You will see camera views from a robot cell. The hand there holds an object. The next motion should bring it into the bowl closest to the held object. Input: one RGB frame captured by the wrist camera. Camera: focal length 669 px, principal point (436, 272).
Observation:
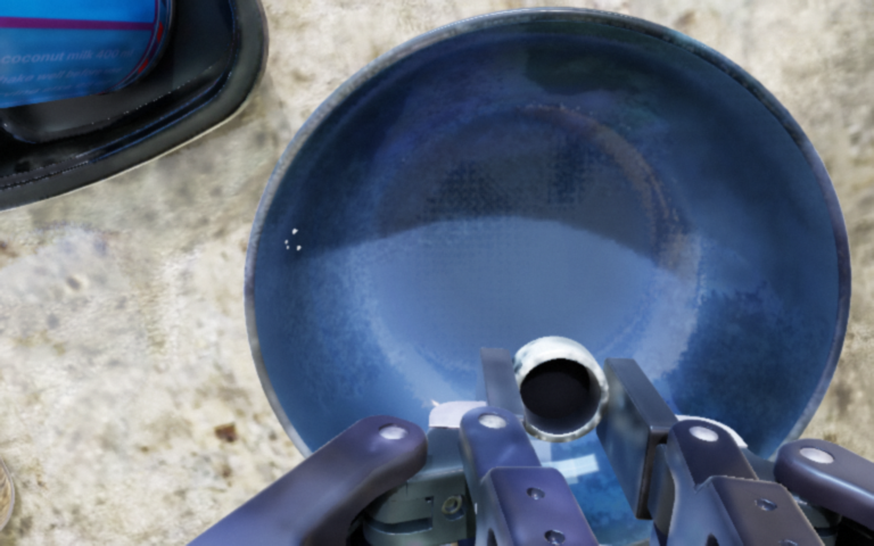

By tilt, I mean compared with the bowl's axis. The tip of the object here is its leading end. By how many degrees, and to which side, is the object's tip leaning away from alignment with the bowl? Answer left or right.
5 degrees, left

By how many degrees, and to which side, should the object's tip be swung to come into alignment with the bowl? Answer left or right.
5 degrees, right

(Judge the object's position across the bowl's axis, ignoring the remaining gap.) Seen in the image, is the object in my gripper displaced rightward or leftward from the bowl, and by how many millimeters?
Rightward, 2.0 mm

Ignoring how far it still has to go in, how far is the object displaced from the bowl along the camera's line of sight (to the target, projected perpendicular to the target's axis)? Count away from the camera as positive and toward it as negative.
+1.3 mm

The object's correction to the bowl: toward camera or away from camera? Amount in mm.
Toward camera, 1.3 mm.

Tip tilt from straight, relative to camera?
7° away from the camera.

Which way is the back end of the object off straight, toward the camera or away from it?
Toward the camera, by 7°.

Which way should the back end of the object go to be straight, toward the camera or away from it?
Away from the camera, by 7°.
